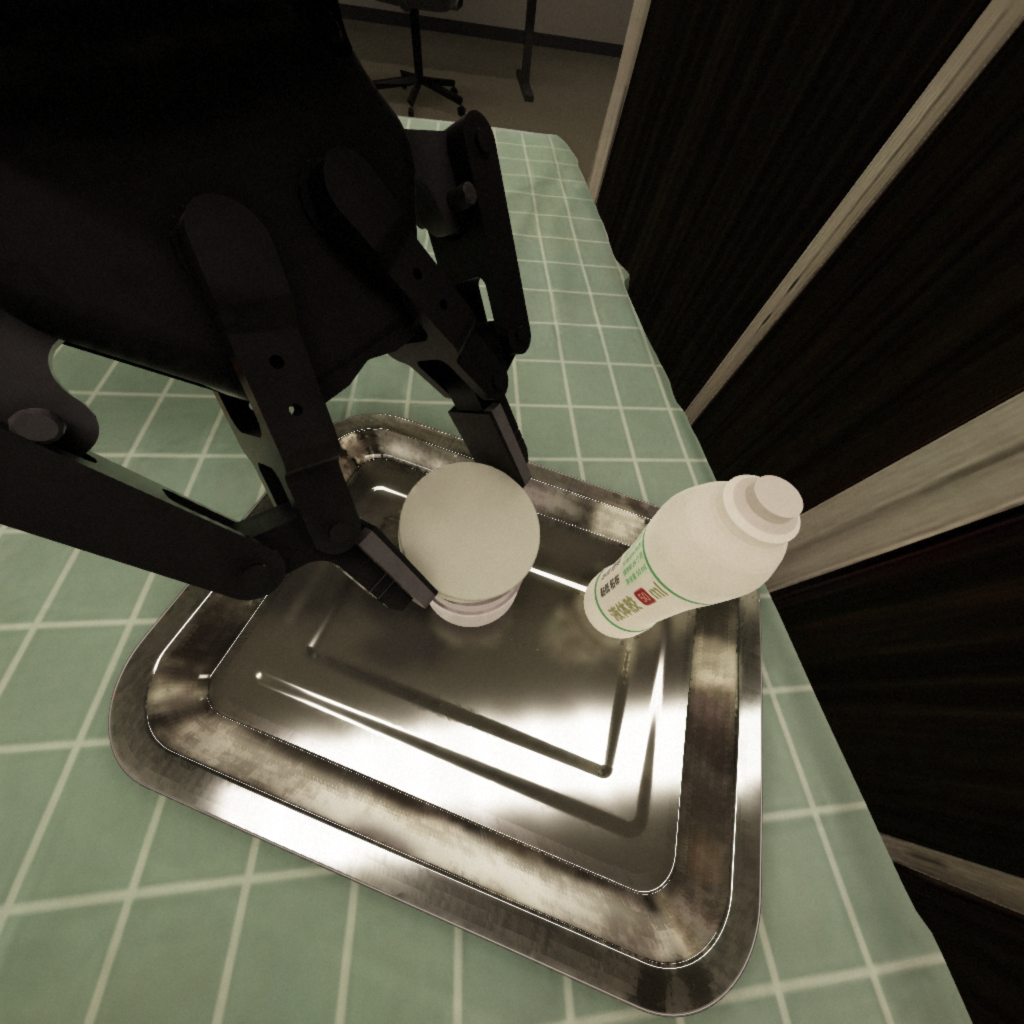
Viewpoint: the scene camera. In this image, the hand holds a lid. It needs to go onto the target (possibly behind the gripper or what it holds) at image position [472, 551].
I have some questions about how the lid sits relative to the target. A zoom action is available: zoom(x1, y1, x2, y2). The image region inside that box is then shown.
zoom(380, 480, 610, 710)
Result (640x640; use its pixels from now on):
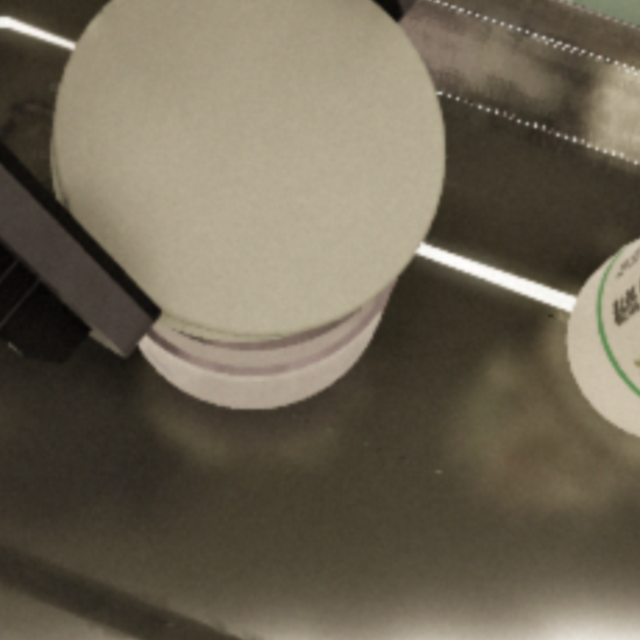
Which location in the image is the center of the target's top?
(256, 197)
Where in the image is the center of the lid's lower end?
(244, 151)
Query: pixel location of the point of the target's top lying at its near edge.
(258, 352)
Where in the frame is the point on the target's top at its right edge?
(408, 195)
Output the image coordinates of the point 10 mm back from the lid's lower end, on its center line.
(260, 133)
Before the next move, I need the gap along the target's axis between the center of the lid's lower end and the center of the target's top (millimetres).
8.7 mm
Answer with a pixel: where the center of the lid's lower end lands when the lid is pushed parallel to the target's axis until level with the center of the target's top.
(245, 175)
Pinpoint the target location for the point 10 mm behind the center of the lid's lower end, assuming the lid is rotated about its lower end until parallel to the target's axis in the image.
(244, 120)
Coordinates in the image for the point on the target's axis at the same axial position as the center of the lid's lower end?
(257, 174)
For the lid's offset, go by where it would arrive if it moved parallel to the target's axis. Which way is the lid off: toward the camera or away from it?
Away from the camera, 3.6 mm.
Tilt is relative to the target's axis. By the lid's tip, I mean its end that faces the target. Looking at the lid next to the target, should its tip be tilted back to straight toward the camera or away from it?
Its tip should be tilted back toward the camera.
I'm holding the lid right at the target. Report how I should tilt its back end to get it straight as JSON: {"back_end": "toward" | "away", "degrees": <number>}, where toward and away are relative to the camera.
{"back_end": "away", "degrees": 10.6}
